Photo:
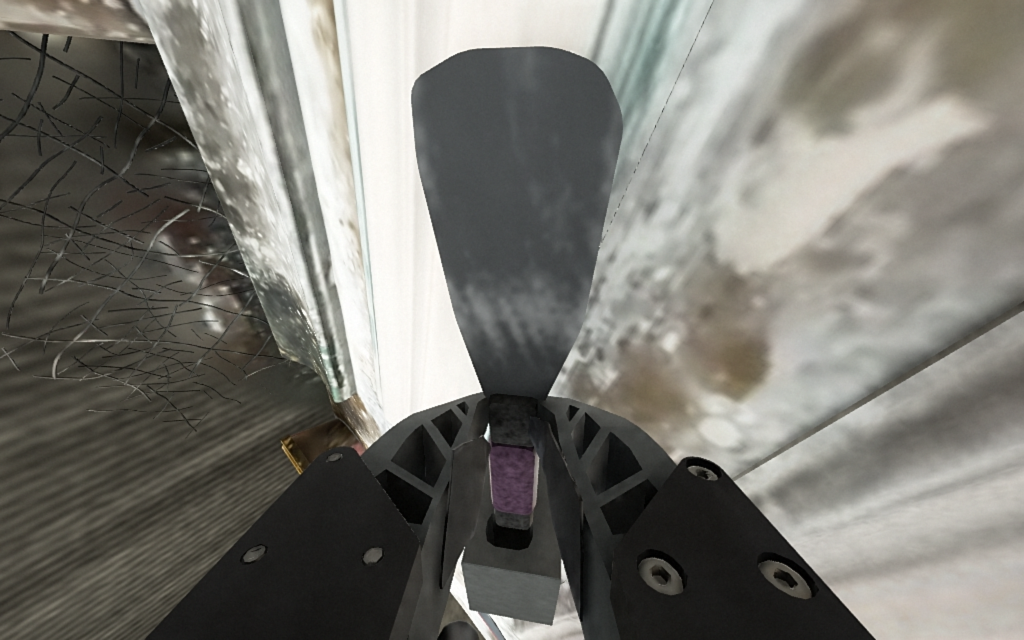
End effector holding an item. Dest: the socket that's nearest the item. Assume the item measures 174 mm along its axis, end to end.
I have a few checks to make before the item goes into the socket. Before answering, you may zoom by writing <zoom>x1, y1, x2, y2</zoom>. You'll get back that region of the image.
<zoom>430, 410, 590, 570</zoom>
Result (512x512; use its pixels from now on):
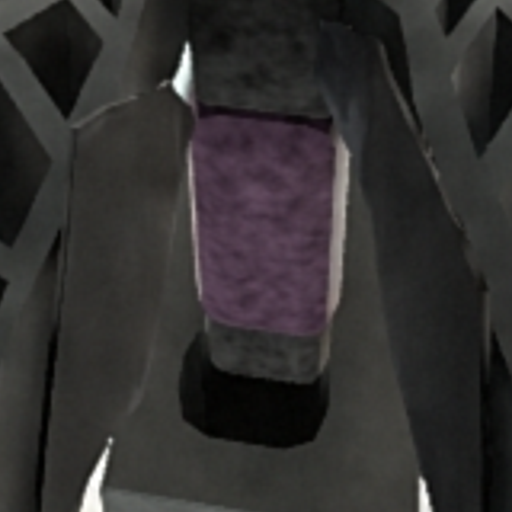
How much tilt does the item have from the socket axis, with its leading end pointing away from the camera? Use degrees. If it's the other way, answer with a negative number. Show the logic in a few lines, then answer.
Leading end at (269,347)
50 mm back along its center line: (270,136)
If it were straight, that would be at (271,137)
The difference has a component of 0.3 px farther from the camera
At about 7.09 px/mm, that's 0.3 / 7.09 = 0.0 mm
Its rear end leans asin(0.0 / 50) = 0° that way
Answer: 0
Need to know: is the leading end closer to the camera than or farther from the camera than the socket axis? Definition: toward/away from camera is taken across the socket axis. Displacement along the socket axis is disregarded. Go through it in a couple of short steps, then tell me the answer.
Leading end at (269,347), socket at (254,382)
Gap along the axis ≈ 1.0 mm
Pushed straight in, it lands at (269,350)
Its miss has a component of 31.5 px farther from the camera
Scale that way ≈ 7.21 px/mm
Offset = 31.5 / 7.21 = 4.4 mm
Answer: farther
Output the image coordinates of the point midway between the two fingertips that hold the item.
(272,10)
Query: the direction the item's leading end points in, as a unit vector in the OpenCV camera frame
[0.00, 0.85, 0.53]
